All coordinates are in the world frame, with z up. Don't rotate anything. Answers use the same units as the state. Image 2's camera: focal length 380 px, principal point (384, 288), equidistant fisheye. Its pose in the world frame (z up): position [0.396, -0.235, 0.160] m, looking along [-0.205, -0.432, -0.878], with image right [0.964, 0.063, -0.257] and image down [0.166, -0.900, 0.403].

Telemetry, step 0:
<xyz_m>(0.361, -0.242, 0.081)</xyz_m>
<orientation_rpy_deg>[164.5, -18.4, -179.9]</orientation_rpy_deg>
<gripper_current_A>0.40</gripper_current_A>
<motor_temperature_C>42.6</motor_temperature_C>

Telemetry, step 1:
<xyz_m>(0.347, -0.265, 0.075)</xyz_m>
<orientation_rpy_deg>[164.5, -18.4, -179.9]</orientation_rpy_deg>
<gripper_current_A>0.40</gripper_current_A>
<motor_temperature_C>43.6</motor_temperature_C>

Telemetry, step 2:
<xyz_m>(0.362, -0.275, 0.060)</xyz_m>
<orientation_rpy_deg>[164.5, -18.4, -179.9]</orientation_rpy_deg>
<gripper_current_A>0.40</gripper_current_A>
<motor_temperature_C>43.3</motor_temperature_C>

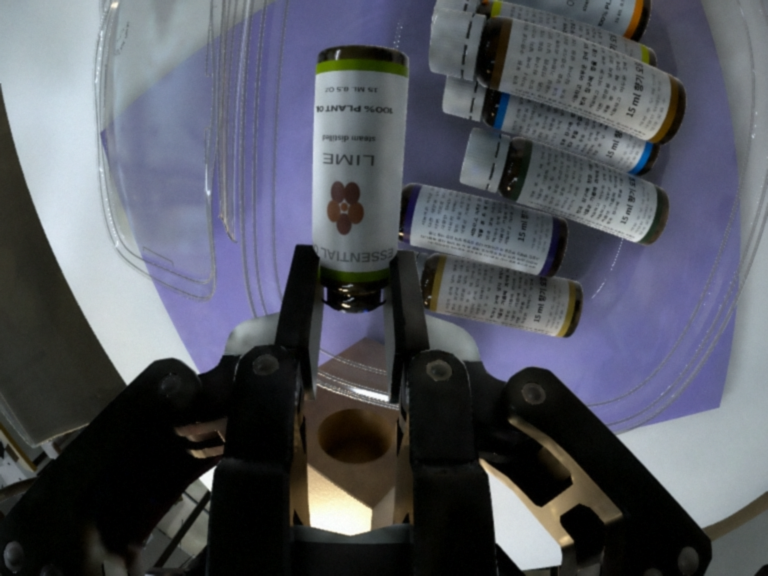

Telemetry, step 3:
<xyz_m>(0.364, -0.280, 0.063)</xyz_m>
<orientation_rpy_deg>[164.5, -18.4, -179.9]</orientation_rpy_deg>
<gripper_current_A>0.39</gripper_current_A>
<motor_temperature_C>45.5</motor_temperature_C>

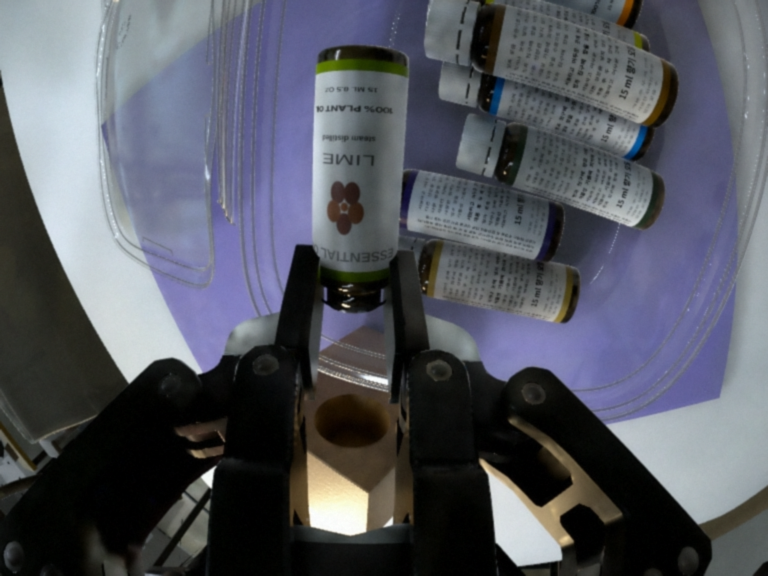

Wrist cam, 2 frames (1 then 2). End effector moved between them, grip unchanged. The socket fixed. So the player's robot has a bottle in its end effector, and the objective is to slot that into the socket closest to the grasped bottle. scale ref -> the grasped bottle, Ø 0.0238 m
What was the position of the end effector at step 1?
(0.347, -0.265, 0.075)
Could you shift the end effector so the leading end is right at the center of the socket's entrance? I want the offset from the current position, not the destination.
(0.001, -0.047, 0.002)
